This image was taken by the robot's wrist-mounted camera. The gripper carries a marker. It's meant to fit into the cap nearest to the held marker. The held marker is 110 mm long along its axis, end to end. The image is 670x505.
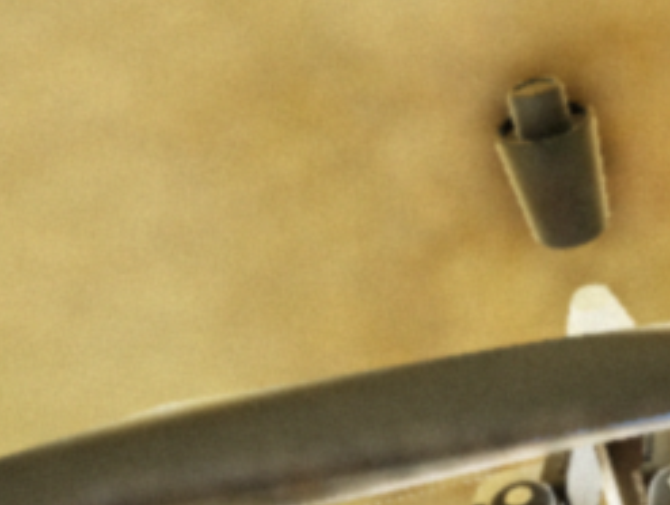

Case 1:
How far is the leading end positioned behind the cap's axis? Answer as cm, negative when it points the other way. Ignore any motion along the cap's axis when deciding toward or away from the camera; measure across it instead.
-0.86
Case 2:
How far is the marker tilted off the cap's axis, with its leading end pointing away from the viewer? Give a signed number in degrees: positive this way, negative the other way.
-5
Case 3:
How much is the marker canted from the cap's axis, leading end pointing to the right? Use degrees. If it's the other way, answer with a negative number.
0
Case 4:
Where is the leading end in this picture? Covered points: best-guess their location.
[591, 298]
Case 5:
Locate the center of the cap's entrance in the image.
[571, 226]
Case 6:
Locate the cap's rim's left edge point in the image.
[536, 236]
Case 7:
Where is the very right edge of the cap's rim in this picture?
[607, 217]
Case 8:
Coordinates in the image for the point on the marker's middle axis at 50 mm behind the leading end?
[632, 455]
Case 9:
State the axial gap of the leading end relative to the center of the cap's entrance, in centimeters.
1.20 cm
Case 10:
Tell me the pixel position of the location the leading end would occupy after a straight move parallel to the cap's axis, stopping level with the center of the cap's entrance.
[577, 248]
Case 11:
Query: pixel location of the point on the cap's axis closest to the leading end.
[584, 274]
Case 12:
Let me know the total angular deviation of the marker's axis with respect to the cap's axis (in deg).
5°
